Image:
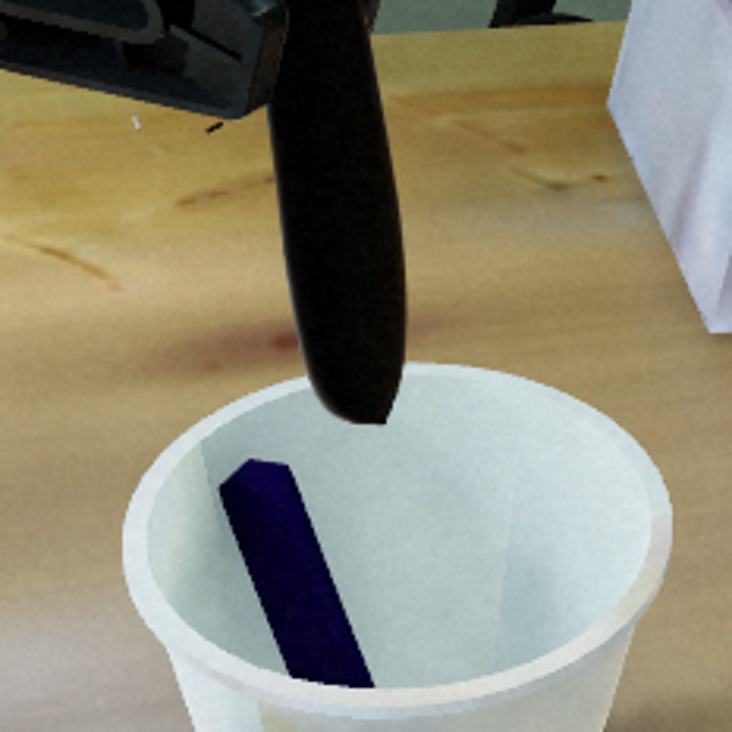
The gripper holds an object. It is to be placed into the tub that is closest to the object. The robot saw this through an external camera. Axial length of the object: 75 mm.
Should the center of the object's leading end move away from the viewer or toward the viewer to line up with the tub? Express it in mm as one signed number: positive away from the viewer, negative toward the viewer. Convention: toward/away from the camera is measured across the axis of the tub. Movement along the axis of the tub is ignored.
28.8

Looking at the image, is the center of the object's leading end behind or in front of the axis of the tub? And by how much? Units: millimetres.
in front, 28.8 mm

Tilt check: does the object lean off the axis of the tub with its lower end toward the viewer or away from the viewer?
away

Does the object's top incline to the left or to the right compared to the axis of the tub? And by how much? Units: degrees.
left, 5°

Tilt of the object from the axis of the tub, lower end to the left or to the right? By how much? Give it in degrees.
right, 5°
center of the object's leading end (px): (367, 416)
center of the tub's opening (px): (404, 515)
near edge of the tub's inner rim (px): (409, 689)
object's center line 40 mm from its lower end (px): (324, 114)
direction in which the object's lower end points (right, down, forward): [-0.02, 0.82, 0.57]

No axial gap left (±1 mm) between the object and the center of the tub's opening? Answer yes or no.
no
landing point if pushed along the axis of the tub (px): (373, 661)
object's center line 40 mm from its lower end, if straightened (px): (359, 106)
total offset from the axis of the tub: 29.2 mm
